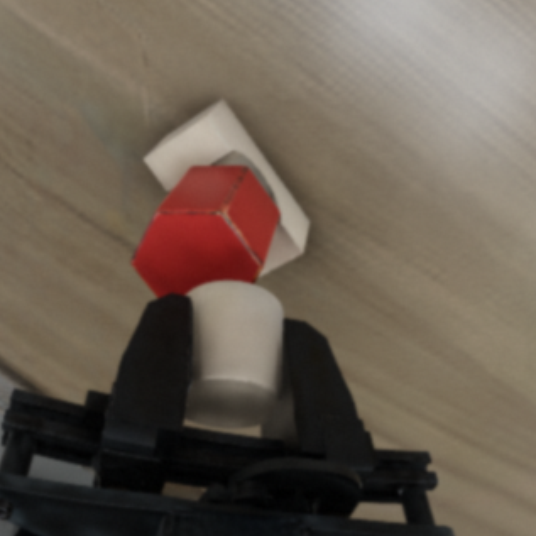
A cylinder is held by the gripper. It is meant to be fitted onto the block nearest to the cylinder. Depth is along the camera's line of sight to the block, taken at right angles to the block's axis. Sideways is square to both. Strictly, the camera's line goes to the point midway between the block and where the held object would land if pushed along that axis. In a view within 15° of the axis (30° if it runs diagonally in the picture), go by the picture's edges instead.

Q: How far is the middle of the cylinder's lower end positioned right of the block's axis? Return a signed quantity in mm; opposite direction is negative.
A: 15

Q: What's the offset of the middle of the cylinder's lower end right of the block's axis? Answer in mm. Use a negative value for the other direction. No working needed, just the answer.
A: 15

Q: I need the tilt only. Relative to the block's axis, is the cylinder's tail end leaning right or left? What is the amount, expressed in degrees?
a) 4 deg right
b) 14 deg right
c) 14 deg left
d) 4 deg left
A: b

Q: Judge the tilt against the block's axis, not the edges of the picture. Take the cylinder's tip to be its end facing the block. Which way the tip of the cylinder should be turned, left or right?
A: It should be turned to the right.

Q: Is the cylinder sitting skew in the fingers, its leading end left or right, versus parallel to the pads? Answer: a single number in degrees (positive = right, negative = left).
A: 0

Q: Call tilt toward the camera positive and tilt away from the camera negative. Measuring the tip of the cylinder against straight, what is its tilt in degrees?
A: +16°

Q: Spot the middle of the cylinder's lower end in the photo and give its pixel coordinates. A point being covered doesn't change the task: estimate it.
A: (231, 310)

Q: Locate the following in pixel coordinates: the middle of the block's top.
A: (194, 266)

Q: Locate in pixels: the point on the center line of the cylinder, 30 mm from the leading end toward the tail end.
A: (225, 403)

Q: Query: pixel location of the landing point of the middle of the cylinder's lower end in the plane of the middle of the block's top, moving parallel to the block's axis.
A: (241, 284)

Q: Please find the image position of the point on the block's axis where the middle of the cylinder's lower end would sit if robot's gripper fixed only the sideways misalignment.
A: (180, 291)

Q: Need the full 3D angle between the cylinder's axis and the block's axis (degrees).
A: 21 deg
